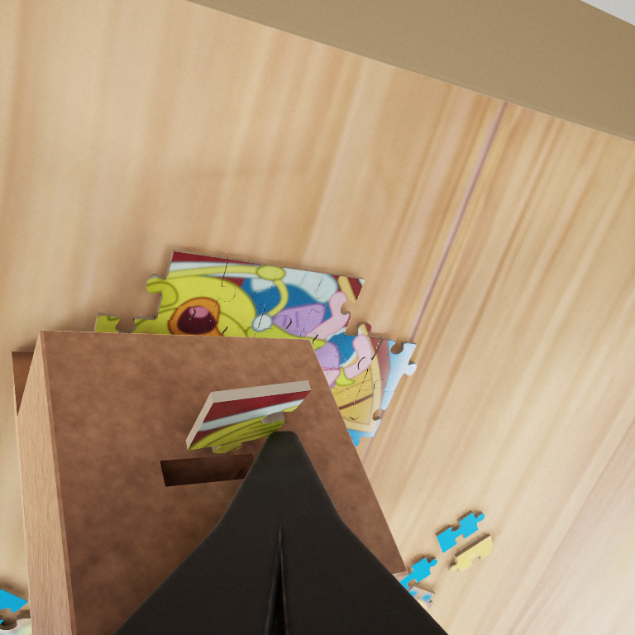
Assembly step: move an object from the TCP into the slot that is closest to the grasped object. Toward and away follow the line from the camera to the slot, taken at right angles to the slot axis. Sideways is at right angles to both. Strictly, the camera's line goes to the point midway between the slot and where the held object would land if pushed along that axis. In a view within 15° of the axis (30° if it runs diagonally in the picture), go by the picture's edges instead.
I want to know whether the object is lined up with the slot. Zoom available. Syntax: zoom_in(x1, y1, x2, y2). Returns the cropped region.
zoom_in(140, 260, 410, 530)
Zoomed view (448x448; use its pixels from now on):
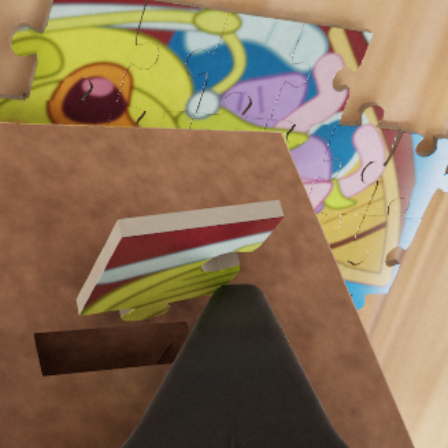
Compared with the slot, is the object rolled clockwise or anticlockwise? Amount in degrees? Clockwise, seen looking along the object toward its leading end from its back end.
1° anticlockwise
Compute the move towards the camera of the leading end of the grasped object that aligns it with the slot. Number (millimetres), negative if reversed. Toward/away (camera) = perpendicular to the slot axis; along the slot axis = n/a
0
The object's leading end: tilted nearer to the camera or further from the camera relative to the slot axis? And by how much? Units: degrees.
16° further
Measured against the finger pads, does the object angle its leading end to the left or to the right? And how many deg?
18° left
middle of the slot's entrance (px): (118, 347)
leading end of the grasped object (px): (139, 312)
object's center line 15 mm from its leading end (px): (174, 260)
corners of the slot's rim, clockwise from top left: (33, 333), (186, 321), (198, 360), (42, 376)
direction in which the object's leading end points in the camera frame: [-0.34, 0.49, 0.80]
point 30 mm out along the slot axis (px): (224, 182)
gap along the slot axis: 7 mm
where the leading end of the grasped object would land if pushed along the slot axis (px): (116, 348)
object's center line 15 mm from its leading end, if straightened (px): (192, 230)
